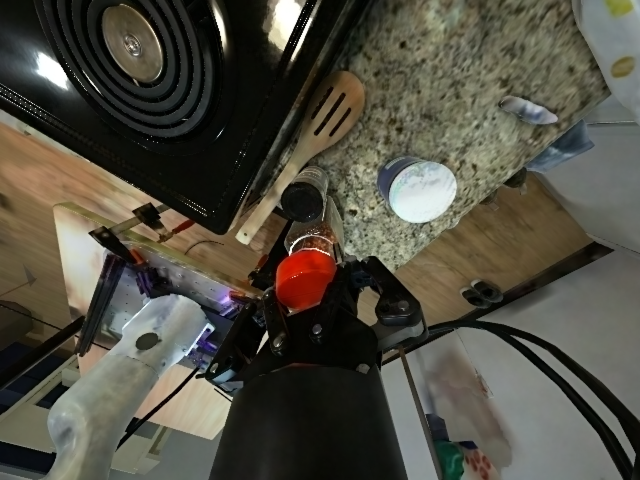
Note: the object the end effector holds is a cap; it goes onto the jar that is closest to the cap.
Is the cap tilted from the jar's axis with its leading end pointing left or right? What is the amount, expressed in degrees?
14° left

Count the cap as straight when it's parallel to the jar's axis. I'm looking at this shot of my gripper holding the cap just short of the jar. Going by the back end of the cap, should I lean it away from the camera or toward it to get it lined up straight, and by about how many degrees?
Toward the camera, 10°

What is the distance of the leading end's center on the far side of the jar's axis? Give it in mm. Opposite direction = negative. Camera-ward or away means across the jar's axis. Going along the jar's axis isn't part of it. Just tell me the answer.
-4.4

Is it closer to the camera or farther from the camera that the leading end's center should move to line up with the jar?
Farther

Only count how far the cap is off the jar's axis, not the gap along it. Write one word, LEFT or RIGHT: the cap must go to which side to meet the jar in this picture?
RIGHT

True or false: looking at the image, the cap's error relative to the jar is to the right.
False

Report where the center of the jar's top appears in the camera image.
(311, 269)

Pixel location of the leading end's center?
(307, 272)

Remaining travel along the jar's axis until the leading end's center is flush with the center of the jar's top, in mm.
11.5 mm

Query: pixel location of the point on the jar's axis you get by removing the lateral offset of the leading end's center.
(310, 276)

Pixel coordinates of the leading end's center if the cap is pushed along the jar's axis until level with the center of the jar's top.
(309, 265)
